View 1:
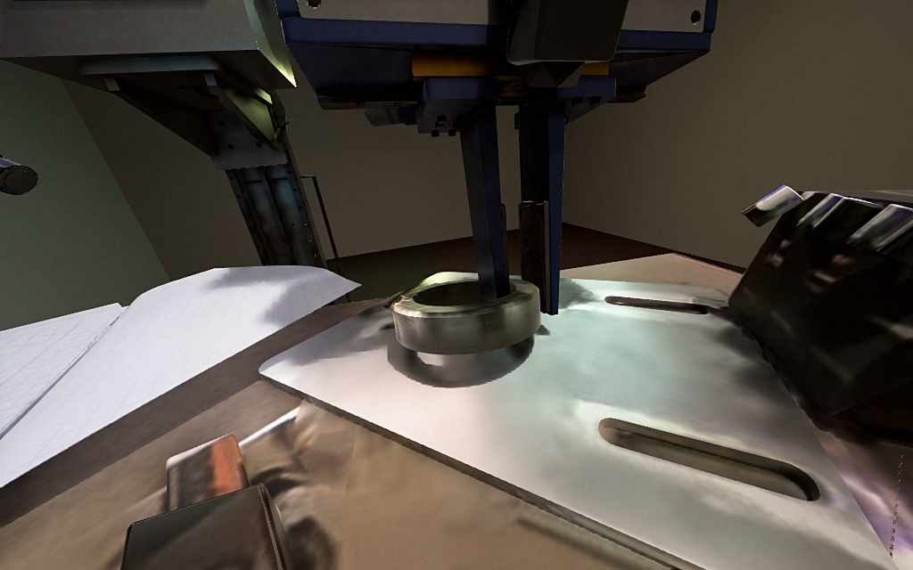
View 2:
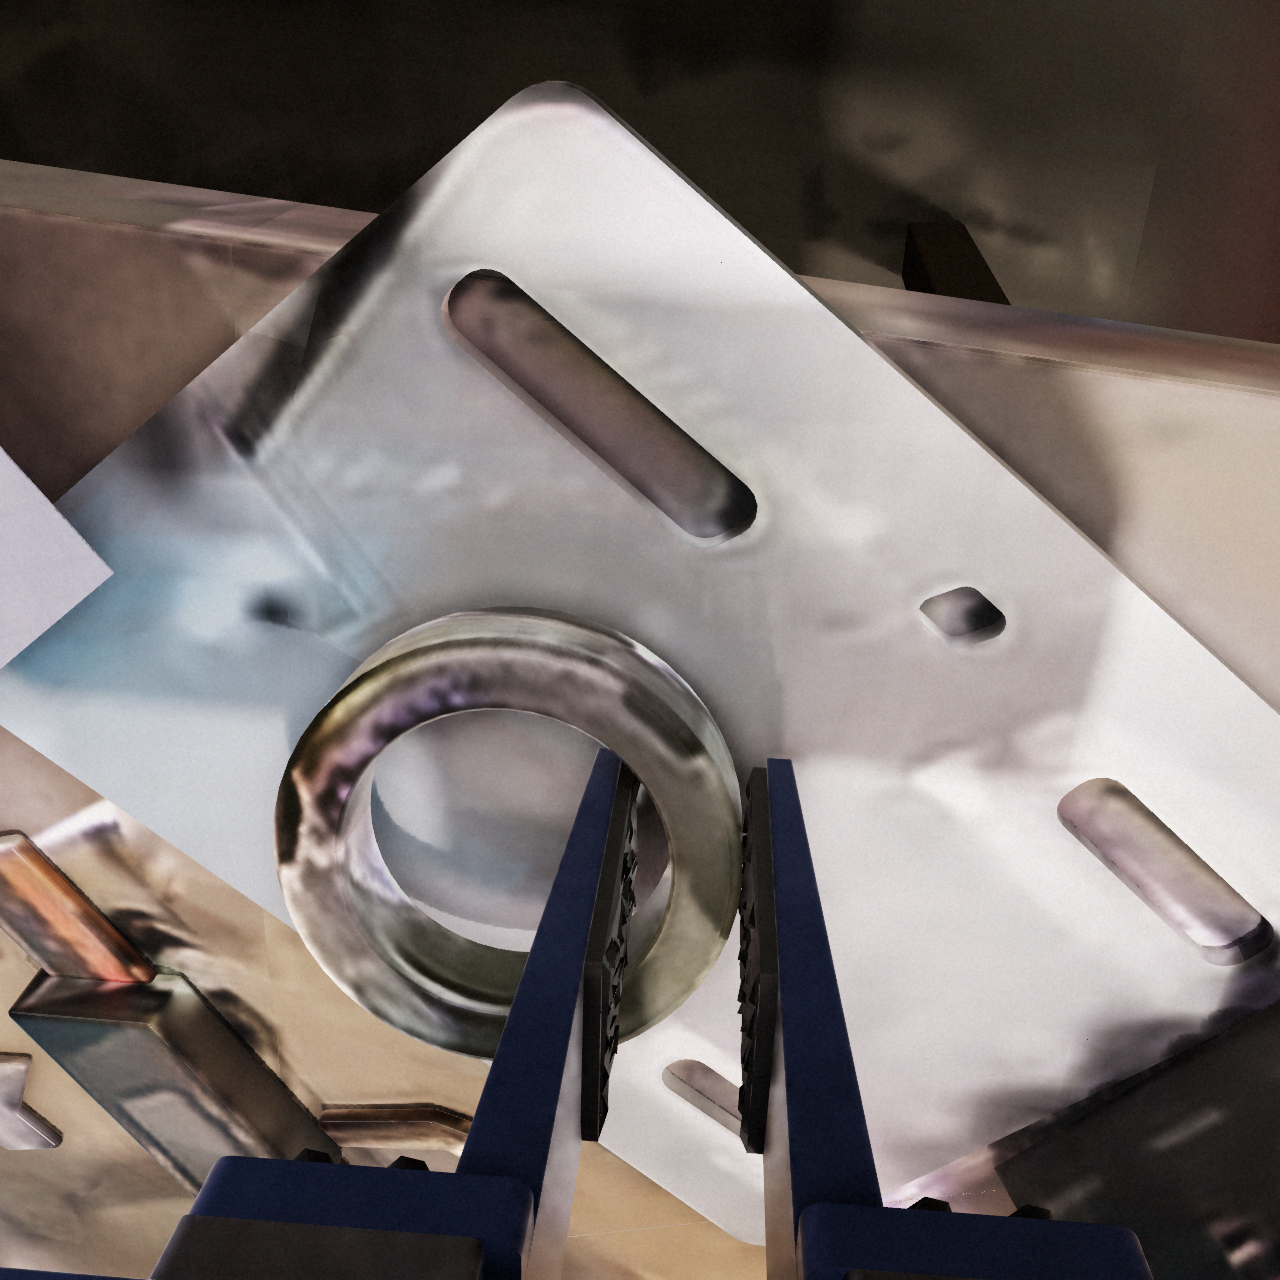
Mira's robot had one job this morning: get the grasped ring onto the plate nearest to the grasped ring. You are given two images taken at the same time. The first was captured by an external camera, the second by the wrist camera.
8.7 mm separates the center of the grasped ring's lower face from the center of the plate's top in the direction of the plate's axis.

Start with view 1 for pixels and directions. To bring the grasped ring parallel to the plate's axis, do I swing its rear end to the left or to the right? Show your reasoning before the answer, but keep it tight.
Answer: Leading end at [467, 323]
10 mm back along its center line: [465, 303]
If it were straight, that would be at [465, 304]
The difference has a component of 0.6 px to the left
At about 2.11 px/mm, that's 0.6 / 2.11 = 0.3 mm
Its rear end leans asin(0.3 / 10) = 2° that way, so its leading end points to the right
Answer: right
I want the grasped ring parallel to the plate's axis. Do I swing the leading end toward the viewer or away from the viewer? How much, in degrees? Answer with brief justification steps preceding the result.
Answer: If it were straight, the grasped ring would be seen about 59° from end-on
It's seen about 71° from end-on
Its rear end leans 71 - 59 = 12° away from the viewer, so its leading end points toward the viewer
Answer: away, 12°
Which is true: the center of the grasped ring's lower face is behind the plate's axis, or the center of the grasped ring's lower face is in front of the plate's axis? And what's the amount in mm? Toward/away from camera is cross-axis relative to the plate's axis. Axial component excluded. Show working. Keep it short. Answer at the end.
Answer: View 1: leading end at [467, 323], plate at [516, 326]
View 2: leading end at [521, 817], plate at [689, 793]
Let g be the gap along the axis, d the offset away from view 1's camera, and s the offset to the right in view 1
s ≈ -23.7 mm
In view 1 it looks 1.7 mm out along the axis: 0.85 g + 0.53 d + 0.05 s = 1.7
In view 2 it looks 7.2 mm out along the axis: 0.6 g - 0.77 d + 0.2 s = 7.2
Solving: g = 8.8 mm, d = -8.7 mm
Answer: in front, 8.7 mm
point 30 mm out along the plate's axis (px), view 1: [514, 272]
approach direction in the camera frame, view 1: [0.11, 0.92, 0.39]
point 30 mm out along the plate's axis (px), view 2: [671, 925]
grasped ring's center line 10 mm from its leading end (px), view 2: [510, 848]
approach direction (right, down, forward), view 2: [0.12, -0.49, 0.86]
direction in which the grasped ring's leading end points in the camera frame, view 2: [0.07, -0.31, 0.95]
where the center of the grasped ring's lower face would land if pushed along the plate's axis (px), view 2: [532, 783]
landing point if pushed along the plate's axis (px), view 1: [469, 338]
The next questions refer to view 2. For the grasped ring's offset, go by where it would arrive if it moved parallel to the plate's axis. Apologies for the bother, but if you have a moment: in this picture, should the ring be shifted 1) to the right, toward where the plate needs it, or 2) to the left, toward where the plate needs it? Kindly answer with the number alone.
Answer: 1
